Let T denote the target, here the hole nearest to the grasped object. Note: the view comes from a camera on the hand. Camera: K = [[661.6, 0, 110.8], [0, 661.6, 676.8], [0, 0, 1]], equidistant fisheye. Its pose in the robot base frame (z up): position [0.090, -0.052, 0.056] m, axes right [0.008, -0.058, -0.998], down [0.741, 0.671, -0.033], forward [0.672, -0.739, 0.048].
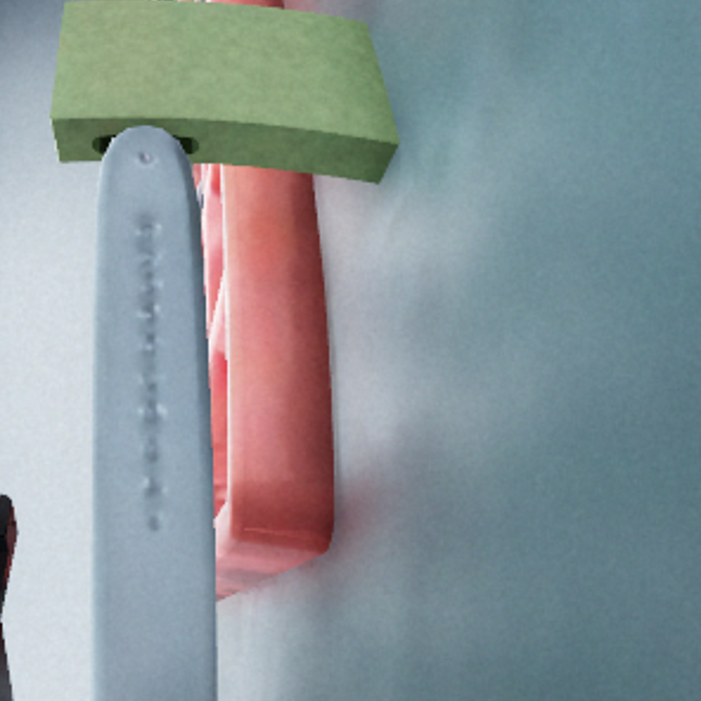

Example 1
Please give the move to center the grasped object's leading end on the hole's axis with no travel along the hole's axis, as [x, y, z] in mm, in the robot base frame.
[7.2, -8.6, 0.0]

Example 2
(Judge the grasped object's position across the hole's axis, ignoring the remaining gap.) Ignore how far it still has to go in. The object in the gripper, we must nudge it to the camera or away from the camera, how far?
Away from the camera, 11.2 mm.

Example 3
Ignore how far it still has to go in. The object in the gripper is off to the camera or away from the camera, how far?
To the camera, 11.2 mm.

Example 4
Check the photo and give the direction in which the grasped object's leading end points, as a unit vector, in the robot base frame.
[-0.76, -0.65, 0.03]

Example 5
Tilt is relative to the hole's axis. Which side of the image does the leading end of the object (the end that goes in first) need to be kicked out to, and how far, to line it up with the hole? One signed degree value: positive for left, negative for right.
-2°

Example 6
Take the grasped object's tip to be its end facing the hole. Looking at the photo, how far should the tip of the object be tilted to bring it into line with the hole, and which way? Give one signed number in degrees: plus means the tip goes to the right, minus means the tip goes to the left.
2°

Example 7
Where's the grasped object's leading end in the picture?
[145, 128]

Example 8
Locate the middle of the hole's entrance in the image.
[145, 144]

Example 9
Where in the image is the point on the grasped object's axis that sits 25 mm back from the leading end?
[147, 211]

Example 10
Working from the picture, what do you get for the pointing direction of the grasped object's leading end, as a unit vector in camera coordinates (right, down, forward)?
[0.00, -1.00, -0.03]

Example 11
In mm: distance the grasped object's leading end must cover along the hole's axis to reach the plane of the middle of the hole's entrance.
5.7 mm
